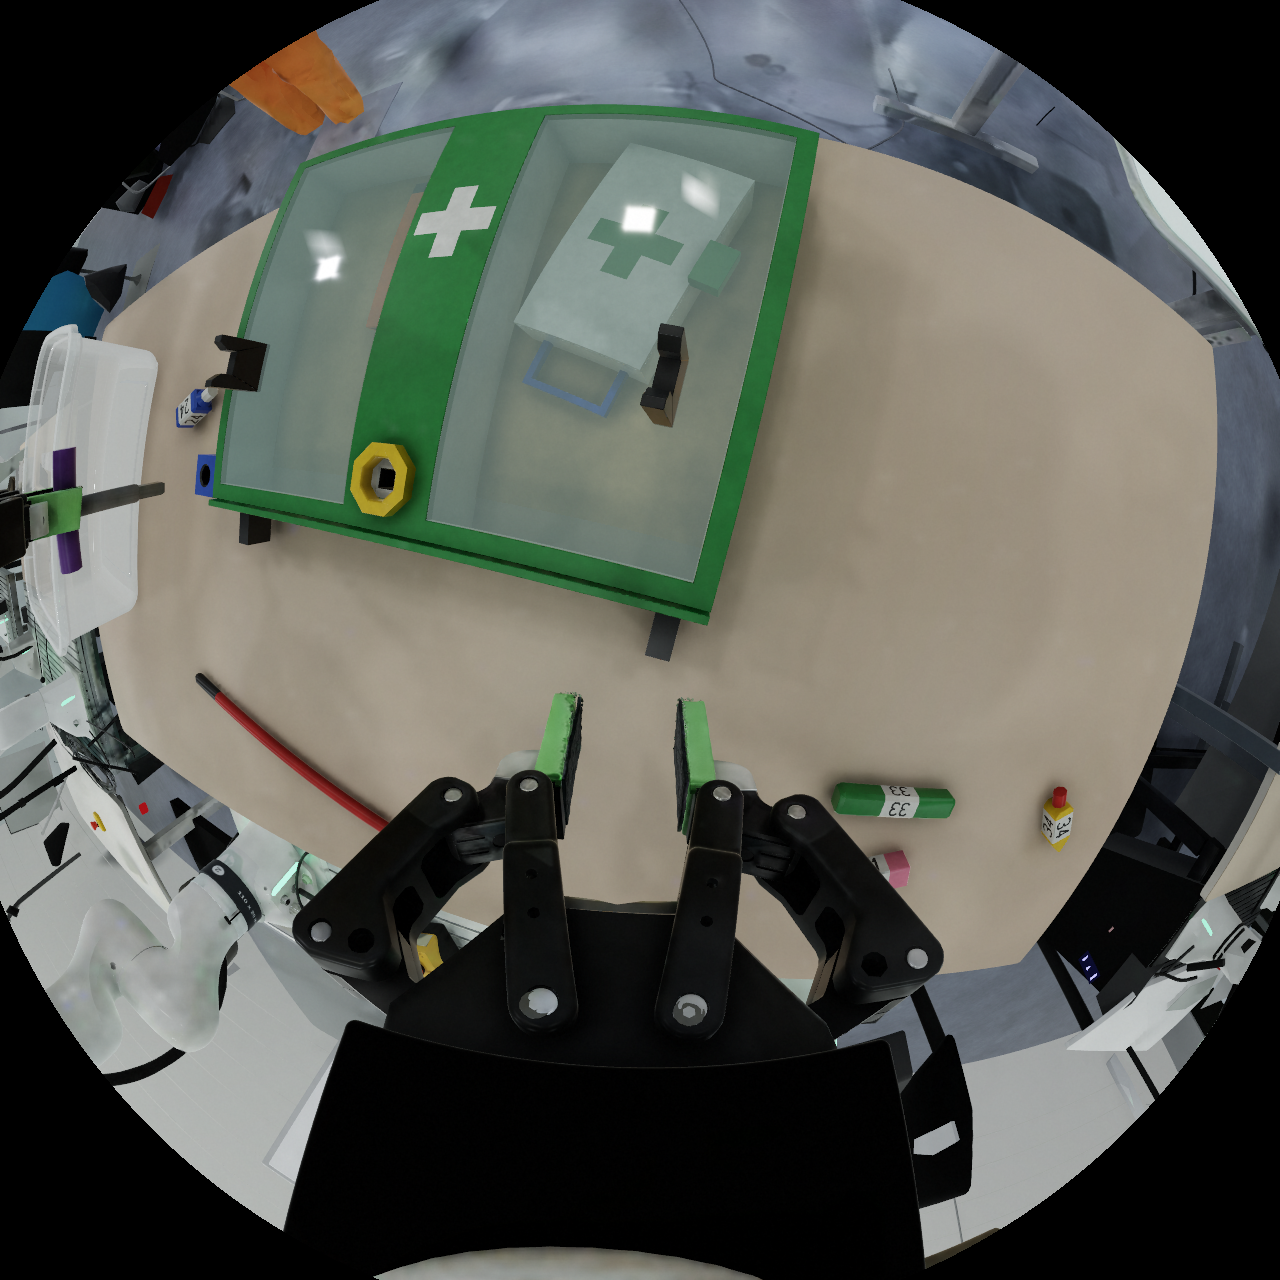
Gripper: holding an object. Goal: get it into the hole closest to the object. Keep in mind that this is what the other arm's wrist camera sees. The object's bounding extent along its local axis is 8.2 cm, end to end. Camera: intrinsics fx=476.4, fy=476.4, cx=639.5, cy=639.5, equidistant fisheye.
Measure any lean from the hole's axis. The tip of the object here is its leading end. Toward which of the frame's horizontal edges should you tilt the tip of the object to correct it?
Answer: Toward the bottom edge

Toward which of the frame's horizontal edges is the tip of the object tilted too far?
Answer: Toward the top edge

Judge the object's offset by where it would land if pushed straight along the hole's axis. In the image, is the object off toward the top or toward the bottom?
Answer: Bottom

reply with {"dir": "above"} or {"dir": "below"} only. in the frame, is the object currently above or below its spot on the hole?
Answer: {"dir": "below"}
